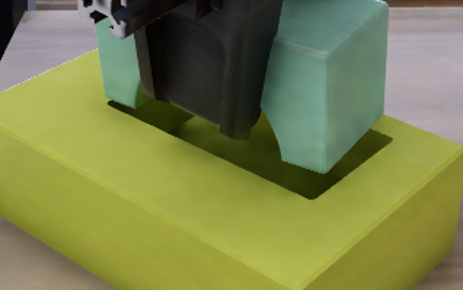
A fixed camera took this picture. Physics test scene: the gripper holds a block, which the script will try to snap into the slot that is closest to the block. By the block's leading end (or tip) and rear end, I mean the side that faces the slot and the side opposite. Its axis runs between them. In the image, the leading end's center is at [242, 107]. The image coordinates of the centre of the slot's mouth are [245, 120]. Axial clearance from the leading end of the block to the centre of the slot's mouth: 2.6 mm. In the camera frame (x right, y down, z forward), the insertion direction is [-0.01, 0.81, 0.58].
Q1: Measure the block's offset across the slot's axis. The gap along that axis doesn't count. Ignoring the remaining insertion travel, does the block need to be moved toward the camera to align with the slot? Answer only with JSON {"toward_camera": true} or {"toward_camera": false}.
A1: {"toward_camera": true}
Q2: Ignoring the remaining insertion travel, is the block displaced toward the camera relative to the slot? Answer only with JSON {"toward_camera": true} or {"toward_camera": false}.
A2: {"toward_camera": false}
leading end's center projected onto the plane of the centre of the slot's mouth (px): [243, 116]
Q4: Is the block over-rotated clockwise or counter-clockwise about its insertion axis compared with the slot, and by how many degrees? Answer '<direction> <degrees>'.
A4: counter-clockwise 8
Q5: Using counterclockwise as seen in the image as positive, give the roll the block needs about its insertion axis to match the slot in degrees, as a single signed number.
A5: -8
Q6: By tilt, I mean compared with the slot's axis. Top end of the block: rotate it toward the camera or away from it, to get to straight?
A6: Away
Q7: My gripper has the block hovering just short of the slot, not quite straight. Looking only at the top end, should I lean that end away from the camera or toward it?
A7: Away from the camera.
